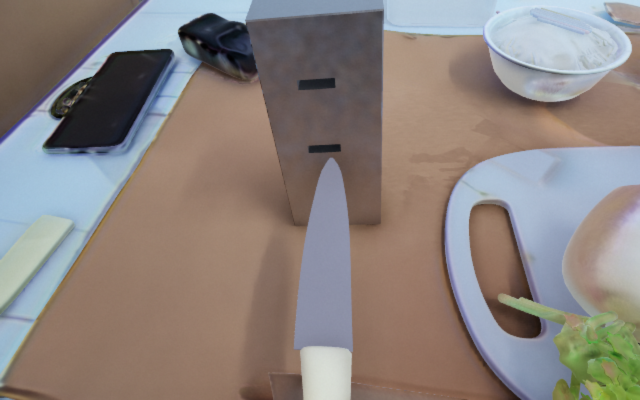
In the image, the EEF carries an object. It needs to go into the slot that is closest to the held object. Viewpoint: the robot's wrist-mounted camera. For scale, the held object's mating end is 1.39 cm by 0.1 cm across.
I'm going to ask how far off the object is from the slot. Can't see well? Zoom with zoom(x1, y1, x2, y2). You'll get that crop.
zoom(260, 100, 370, 210)
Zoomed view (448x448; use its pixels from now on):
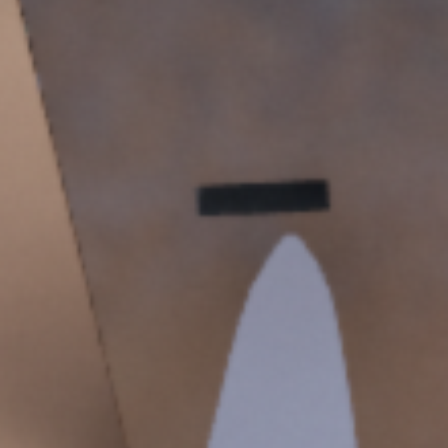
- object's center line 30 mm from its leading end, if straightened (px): [285, 407]
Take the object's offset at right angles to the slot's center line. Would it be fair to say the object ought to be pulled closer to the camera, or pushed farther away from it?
pushed
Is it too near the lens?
Yes
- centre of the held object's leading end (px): [291, 236]
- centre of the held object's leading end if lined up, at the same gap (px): [258, 266]
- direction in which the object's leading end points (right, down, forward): [0.05, -0.79, 0.62]
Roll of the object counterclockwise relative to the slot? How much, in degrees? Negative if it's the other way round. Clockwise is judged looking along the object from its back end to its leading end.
-11
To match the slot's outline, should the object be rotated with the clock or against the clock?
against
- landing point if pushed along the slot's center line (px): [294, 168]
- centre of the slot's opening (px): [262, 198]
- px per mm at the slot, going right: 7.2
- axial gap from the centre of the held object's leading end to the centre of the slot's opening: 14 mm
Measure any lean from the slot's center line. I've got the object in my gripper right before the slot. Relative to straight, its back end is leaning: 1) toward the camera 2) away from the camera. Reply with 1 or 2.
2
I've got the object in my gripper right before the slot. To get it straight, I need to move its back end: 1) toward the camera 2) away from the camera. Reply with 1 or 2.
1
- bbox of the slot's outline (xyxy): [193, 179, 330, 217]
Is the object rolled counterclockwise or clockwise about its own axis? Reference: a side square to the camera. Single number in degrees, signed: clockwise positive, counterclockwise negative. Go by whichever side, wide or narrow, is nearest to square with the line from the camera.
5
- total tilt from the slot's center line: 3°
